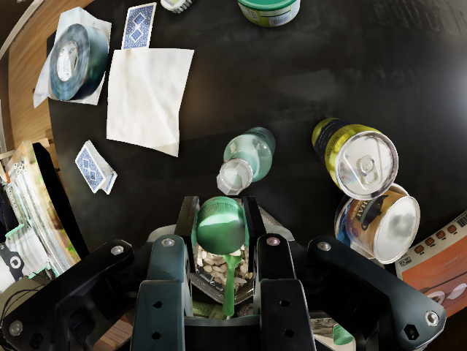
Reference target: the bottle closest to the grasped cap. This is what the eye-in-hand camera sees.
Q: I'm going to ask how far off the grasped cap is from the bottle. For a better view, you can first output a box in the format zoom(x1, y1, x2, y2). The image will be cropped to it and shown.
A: zoom(170, 140, 270, 240)
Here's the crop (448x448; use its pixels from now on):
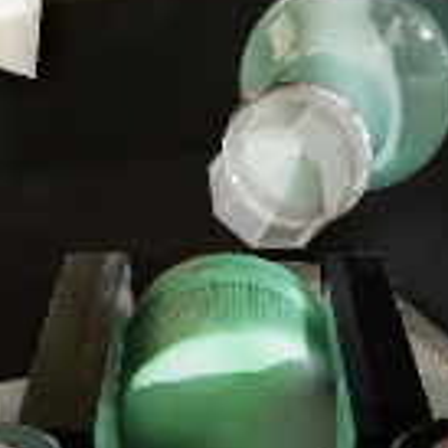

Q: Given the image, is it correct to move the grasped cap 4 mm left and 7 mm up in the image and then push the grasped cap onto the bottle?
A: Not yet. Swing the grasped cap's rear end 16 degrees left, pivoting on its leading end. Then make that move, and slide it straight on.

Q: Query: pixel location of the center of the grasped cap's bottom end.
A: (228, 343)

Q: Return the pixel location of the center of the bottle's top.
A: (270, 190)

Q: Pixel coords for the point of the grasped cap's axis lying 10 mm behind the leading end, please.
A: (228, 388)

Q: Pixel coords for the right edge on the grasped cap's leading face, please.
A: (329, 340)

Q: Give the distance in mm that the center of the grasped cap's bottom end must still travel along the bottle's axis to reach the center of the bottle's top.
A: 36 mm

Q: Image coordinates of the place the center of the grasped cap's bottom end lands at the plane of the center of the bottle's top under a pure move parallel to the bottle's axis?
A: (294, 233)

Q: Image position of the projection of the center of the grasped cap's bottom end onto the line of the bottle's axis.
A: (197, 290)
